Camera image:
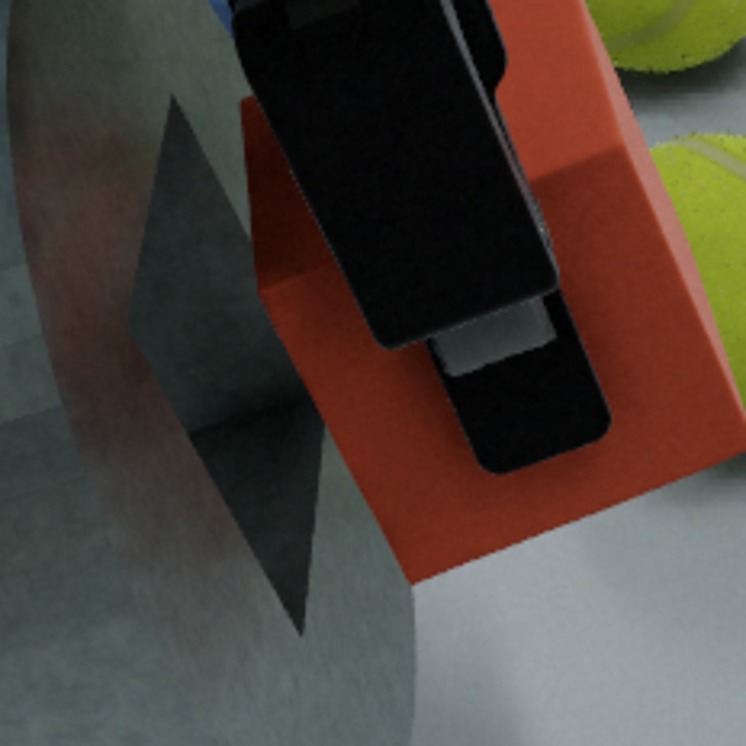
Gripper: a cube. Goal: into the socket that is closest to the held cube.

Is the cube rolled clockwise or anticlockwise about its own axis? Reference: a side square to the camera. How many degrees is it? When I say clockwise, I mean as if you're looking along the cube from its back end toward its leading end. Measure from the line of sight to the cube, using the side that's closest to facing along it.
Anticlockwise, 31°
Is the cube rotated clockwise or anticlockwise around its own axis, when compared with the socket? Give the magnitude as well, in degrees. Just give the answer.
Clockwise, 1°
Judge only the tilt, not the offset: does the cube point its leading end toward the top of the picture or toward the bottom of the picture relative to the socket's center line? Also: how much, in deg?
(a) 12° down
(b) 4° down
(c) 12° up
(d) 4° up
b
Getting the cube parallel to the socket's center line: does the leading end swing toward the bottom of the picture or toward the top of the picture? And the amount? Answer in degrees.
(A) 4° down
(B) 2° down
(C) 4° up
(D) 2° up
C
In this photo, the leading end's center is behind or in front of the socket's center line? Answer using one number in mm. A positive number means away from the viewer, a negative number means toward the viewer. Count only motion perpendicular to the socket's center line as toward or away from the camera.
-1
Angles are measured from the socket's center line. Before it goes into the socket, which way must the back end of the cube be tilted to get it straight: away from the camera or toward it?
The back end must be tilted 7° toward the camera.
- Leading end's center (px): (321, 338)
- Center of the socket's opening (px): (235, 359)
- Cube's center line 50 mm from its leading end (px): (607, 224)
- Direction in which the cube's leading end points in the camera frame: [-0.92, 0.37, 0.11]
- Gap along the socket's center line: 15 mm
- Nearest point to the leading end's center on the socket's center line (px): (321, 333)
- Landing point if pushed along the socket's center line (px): (235, 365)
